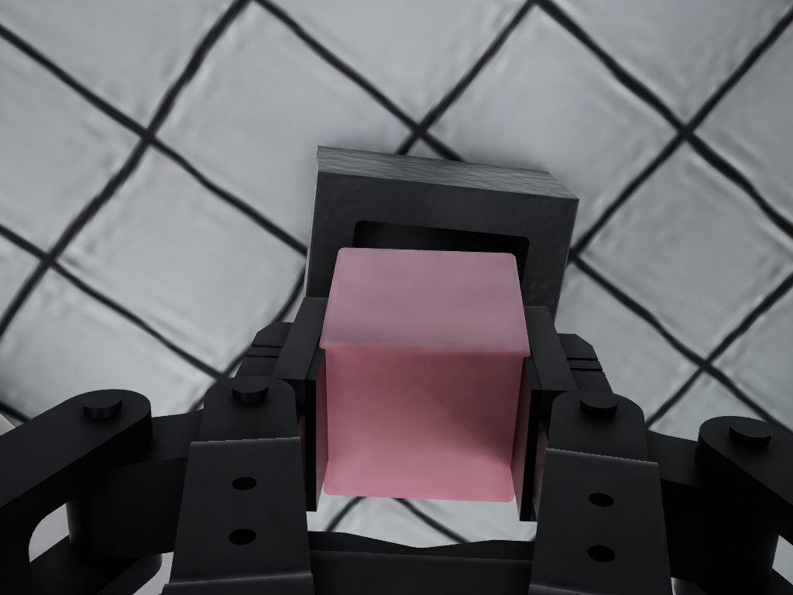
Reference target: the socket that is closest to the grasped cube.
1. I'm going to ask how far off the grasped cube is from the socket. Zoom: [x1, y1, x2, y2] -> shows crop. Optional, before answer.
[210, 60, 610, 460]
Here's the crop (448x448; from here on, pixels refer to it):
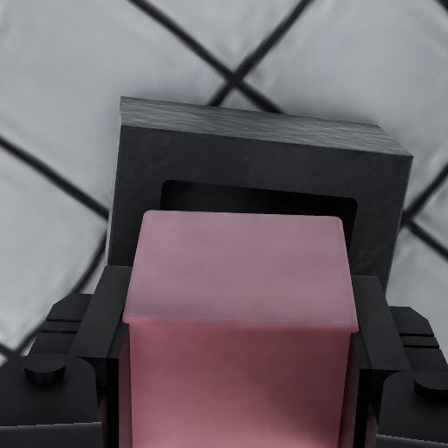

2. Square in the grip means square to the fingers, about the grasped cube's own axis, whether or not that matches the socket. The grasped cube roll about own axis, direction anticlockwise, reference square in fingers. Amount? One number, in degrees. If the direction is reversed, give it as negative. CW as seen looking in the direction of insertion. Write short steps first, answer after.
Across its leading end, its midline runs from (145, 288) to (334, 295)
Square in the fingers, that would run from (145, 288) to (334, 296)
So it's rolled about 0°
Answer: 0

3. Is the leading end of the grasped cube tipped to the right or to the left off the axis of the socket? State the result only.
Right

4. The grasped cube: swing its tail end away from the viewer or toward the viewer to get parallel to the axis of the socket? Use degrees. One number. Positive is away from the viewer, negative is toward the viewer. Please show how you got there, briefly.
Leading end at (239, 292)
30 mm back along its center line: (236, 401)
If it were straight, that would be at (263, 369)
The difference has a component of 25.3 px away from the viewer
At about 6.07 px/mm, that's 25.3 / 6.07 = 4.2 mm
Its tail end leans asin(4.2 / 30) = 8° that way, so its leading end points toward the viewer
Answer: -8

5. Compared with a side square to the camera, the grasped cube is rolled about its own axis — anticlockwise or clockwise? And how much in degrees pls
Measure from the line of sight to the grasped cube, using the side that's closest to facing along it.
1° clockwise

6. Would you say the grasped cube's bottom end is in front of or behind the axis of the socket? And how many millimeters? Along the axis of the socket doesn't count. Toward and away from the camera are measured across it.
3.0 mm in front

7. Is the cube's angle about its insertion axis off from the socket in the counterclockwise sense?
Yes.

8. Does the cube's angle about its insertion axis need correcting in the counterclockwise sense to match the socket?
No.
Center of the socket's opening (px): (248, 279)
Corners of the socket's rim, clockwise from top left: (163, 178), (358, 198), (326, 371), (142, 356)
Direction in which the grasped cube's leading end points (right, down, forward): [0.04, -0.51, 0.86]
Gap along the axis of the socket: 11.6 mm
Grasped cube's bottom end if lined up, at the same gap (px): (256, 303)
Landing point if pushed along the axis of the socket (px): (232, 268)
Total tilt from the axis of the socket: 13°
